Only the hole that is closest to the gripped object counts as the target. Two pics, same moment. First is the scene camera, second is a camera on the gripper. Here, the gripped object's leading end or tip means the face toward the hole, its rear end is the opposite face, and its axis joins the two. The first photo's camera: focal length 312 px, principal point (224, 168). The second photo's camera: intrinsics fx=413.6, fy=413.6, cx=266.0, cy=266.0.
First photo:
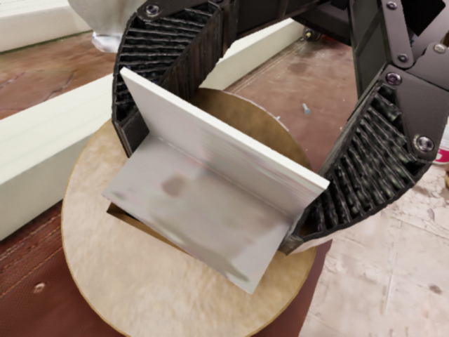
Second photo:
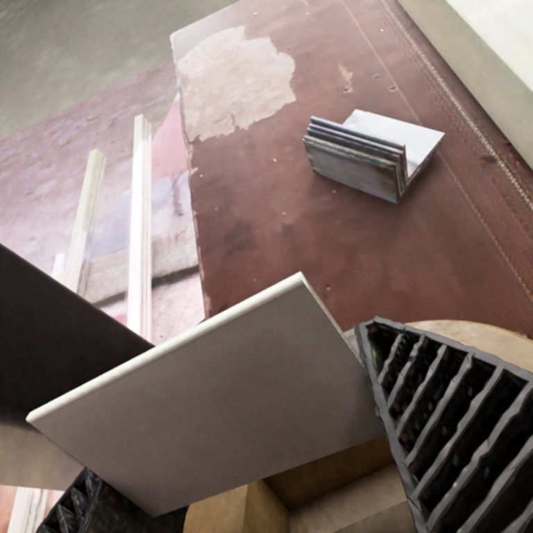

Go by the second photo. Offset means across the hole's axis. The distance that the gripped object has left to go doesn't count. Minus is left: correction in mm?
8 mm

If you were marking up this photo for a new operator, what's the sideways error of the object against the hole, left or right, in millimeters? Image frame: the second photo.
Left, 8 mm

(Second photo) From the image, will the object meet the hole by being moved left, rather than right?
No

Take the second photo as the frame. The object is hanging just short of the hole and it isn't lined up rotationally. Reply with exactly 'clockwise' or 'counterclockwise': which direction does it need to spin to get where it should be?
counterclockwise

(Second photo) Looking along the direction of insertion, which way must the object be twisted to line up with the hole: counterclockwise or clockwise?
counterclockwise

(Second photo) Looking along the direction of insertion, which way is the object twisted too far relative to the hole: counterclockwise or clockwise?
clockwise

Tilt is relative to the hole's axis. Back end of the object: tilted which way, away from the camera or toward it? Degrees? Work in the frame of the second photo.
Toward the camera, 9°

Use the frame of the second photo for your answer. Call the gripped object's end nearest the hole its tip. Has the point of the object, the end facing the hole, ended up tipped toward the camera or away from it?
Away from it
